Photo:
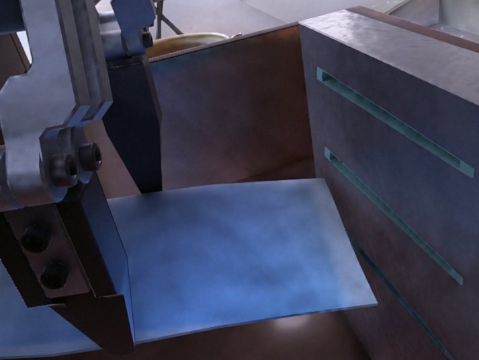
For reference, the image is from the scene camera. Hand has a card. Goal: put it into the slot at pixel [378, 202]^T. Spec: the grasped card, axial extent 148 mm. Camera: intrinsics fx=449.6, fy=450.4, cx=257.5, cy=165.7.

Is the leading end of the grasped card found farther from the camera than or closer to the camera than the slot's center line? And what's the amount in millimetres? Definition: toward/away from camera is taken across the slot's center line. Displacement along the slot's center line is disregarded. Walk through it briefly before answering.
Leading end at x=347, y=229, slot at x=378, y=202
Gap along the axis ≈ 9.7 mm
Pushed straight in, it lands at x=371, y=220
Its miss has a component of 13.3 px farther from the camera
Scale that way ≈ 1.15 px/mm
Offset = 13.3 / 1.15 = 11.6 mm
So: 11.6 mm farther
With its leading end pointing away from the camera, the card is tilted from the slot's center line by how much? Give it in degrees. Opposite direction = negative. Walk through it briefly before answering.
If it were straight, the card would be seen about 71° from end-on
It's seen about 78° from end-on
Its back end leans 78 - 71 = 7° farther from the camera, so its leading end points closer to the camera
So: -7
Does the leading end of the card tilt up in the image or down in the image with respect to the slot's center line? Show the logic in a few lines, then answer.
Leading end at x=347, y=229
50 mm back along its center line: x=208, y=245
If it were straight, that would be at x=214, y=278
The difference has a component of 33.4 px up in the image
At about 2.93 px/mm, that's 33.4 / 2.93 = 11.4 mm
Its back end leans asin(11.4 / 50) = 13° that way, so its leading end points down in the image
So: Down
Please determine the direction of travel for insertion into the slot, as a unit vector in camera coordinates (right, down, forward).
[0.93, -0.30, 0.20]
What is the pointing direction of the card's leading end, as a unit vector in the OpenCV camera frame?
[0.99, -0.11, 0.03]
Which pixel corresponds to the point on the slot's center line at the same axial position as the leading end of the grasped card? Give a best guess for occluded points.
x=352, y=211
